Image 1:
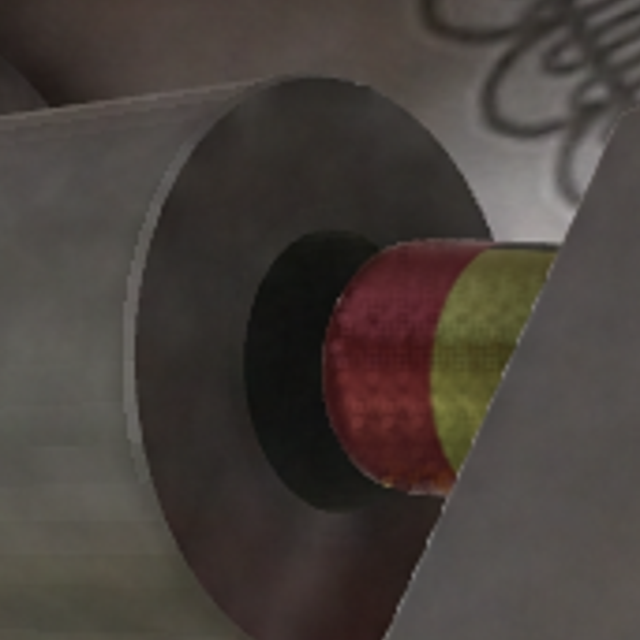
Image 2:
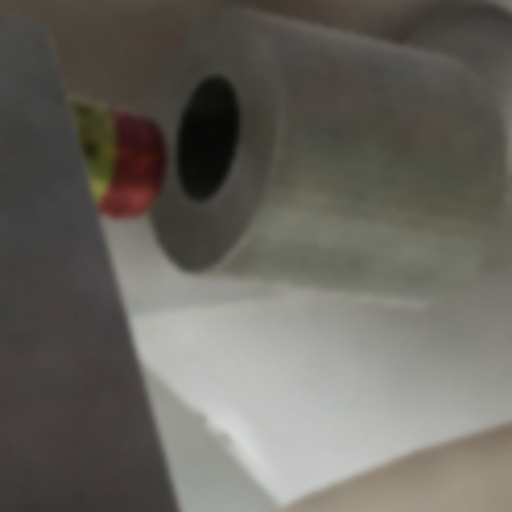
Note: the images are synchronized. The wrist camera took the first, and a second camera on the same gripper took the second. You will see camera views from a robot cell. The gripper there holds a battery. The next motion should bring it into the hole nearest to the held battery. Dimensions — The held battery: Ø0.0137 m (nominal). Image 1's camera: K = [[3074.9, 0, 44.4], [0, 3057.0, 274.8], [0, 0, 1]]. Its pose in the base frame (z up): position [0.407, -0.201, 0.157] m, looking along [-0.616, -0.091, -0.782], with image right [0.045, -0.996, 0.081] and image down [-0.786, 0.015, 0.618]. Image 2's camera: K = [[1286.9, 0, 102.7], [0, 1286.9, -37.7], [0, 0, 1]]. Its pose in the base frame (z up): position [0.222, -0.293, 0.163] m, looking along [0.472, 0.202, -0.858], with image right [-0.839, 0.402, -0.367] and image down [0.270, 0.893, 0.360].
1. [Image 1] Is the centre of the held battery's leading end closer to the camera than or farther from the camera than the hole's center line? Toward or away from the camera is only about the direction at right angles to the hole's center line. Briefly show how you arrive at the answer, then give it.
Image 1: leading end at (371, 363), hole at (339, 370)
Image 2: leading end at (150, 170), hole at (206, 137)
Let g be the gap along the axis, d the offset away from image 1's camera, and s the offset downward in image 1
s ≈ -0.3 mm
In image 1 it looks 1.7 mm out along the axis: 0.77 g + 0.64 d = 1.7
In image 2 it looks 5.4 mm across the axis (down is positive): -1.0 d + 0.03 s = 5.4
Solving: g = 6.7 mm, d = -5.4 mm
Answer: closer

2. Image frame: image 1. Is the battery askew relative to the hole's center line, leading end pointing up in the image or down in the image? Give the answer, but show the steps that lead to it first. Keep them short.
Leading end at (371, 363)
10 mm back along its center line: (522, 372)
If it were straight, that would be at (519, 355)
The difference has a component of 17.5 px down in the image
At about 19.05 px/mm, that's 17.5 / 19.05 = 0.9 mm
Its tail end leans asin(0.9 / 10) = 5° that way, so its leading end points up in the image
Answer: up
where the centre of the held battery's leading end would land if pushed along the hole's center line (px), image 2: (197, 179)
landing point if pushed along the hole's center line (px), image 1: (277, 368)
